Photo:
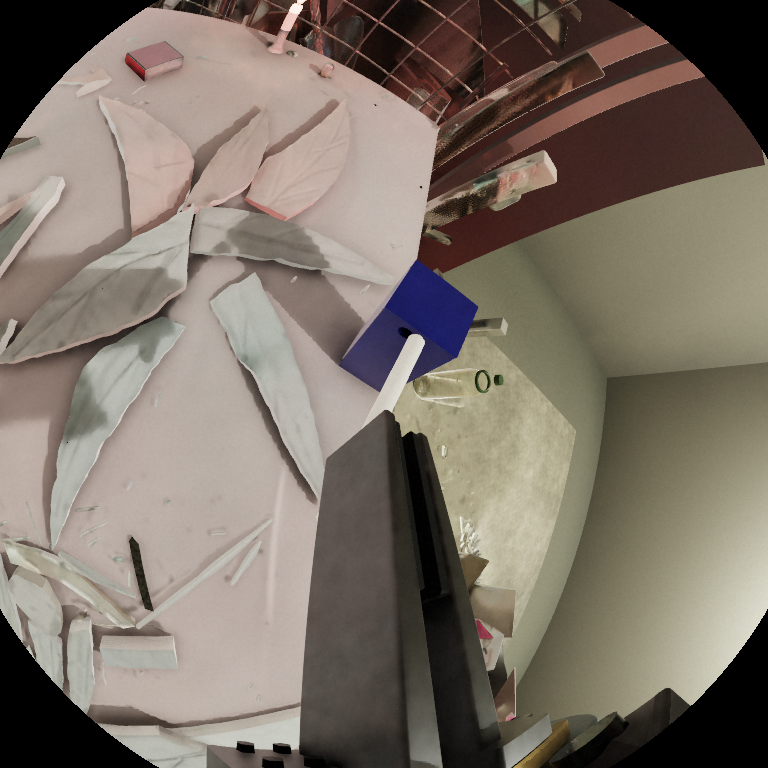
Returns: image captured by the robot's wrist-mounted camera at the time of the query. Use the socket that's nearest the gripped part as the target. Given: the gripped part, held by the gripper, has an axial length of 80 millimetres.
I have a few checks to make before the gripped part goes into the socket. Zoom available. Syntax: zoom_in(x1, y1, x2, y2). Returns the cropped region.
zoom_in(370, 290, 480, 400)
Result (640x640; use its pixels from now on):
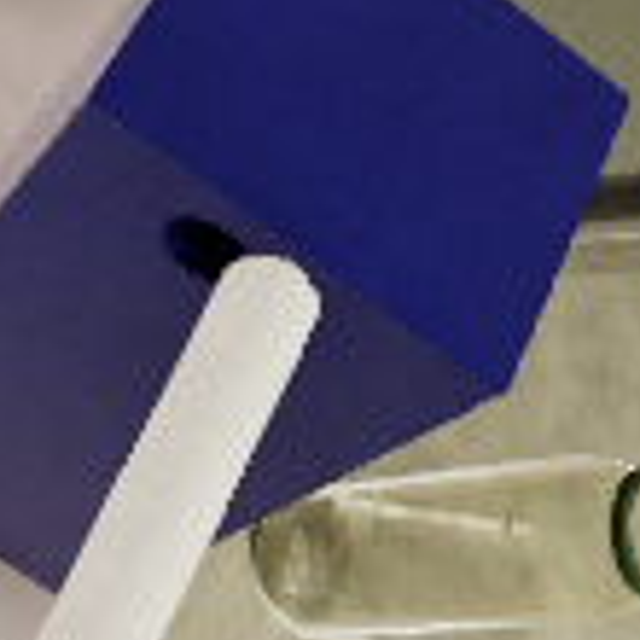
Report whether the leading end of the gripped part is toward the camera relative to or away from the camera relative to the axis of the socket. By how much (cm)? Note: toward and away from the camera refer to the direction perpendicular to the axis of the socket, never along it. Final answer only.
toward, 0.9 cm
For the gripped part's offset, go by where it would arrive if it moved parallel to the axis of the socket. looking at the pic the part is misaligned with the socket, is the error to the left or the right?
to the right
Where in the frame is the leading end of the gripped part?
(281, 273)
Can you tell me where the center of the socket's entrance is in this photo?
(206, 251)
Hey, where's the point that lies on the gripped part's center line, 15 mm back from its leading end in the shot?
(192, 452)
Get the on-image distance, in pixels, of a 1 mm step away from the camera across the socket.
7.0
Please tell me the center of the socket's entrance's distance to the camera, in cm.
13.4 cm
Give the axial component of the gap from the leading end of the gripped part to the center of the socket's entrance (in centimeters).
0.4 cm
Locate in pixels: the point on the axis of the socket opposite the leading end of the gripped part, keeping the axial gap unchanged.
(182, 294)
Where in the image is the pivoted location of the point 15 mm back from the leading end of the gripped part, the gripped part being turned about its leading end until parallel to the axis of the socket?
(189, 444)
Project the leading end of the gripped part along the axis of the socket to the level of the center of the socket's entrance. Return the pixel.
(305, 228)
